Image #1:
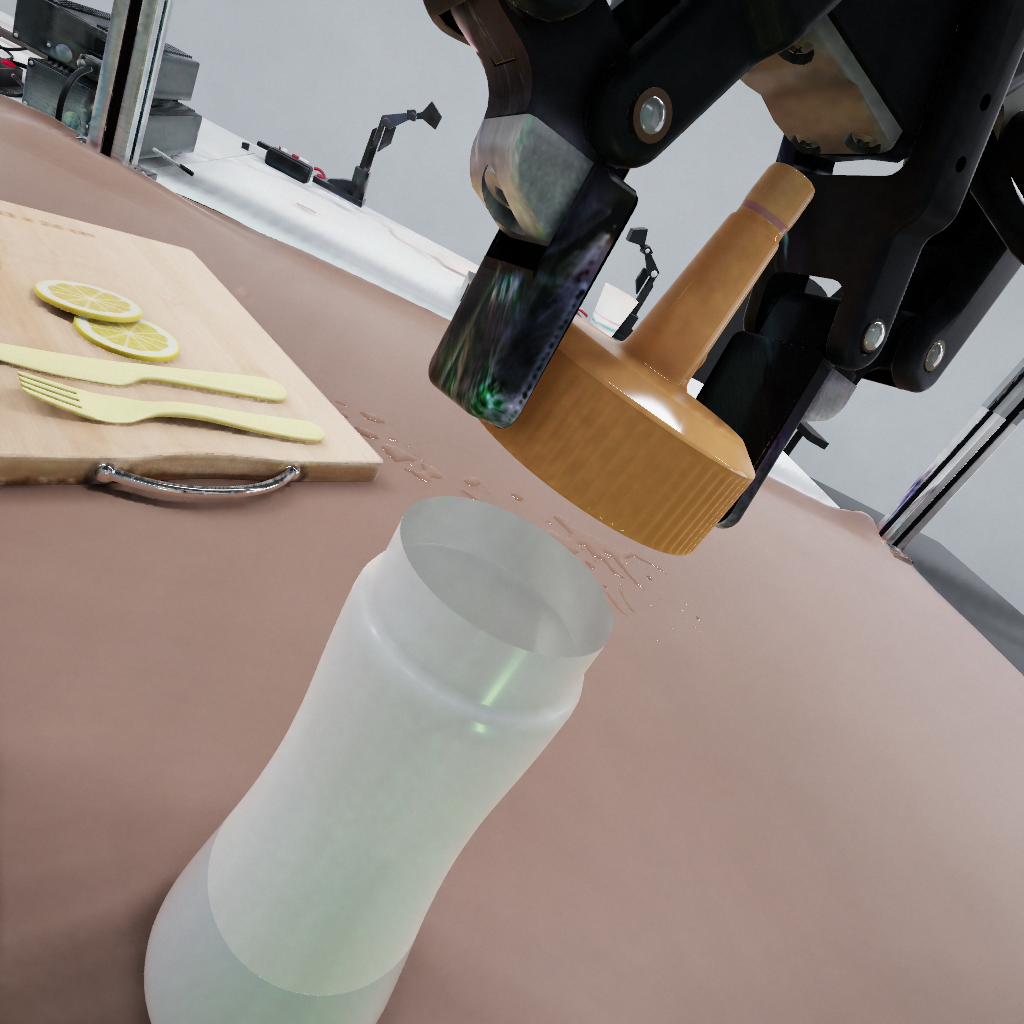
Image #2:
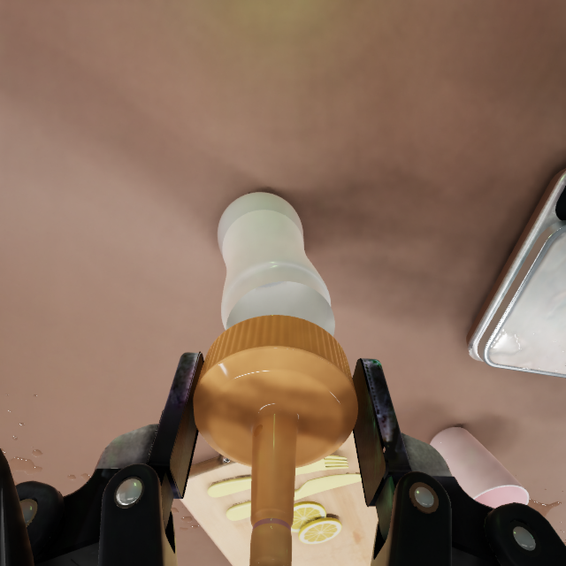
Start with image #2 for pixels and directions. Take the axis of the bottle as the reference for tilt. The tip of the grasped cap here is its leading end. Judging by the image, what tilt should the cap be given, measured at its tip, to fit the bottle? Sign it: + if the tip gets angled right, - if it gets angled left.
-7°
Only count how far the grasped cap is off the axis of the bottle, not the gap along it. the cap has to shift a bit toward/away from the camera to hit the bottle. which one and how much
toward, 3.2 mm
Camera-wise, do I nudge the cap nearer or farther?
nearer
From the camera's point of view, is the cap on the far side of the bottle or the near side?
The far side
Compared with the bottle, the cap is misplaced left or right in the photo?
Left
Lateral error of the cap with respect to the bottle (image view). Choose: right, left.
Left
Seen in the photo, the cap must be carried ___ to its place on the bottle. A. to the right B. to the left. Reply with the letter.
A
